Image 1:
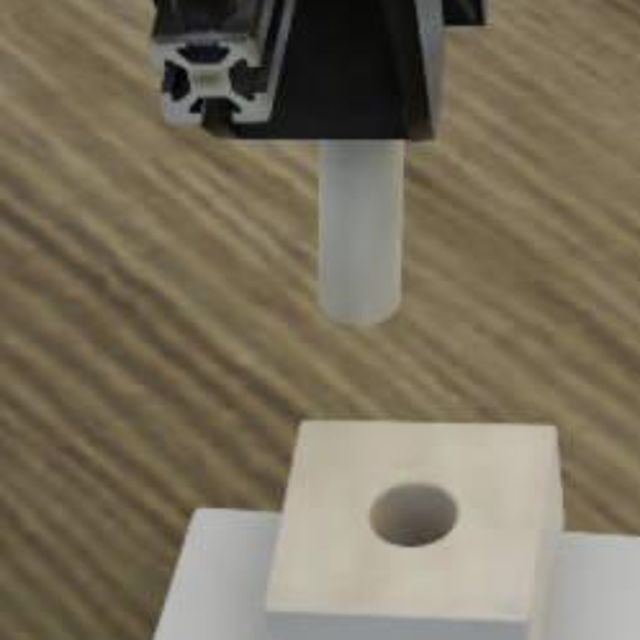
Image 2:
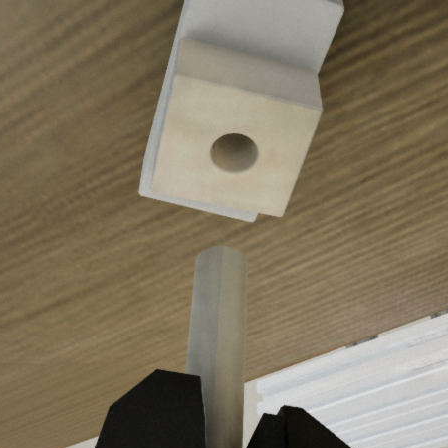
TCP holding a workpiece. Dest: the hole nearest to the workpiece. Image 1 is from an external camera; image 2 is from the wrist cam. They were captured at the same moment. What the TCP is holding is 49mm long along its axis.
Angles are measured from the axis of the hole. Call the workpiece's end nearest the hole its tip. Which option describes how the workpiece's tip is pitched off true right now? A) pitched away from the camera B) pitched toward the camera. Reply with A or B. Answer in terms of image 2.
B
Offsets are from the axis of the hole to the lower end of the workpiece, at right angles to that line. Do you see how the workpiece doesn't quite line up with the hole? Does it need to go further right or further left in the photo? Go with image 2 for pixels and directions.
It needs to go further right.
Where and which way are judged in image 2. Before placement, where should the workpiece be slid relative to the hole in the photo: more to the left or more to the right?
It should be slid more to the right.
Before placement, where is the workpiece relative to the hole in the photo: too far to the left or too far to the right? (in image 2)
It's too far to the left.
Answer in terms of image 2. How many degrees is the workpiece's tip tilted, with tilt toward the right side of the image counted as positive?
1.6°
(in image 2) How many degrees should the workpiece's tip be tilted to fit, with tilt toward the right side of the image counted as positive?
-1.6°
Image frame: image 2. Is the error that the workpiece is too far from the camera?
No
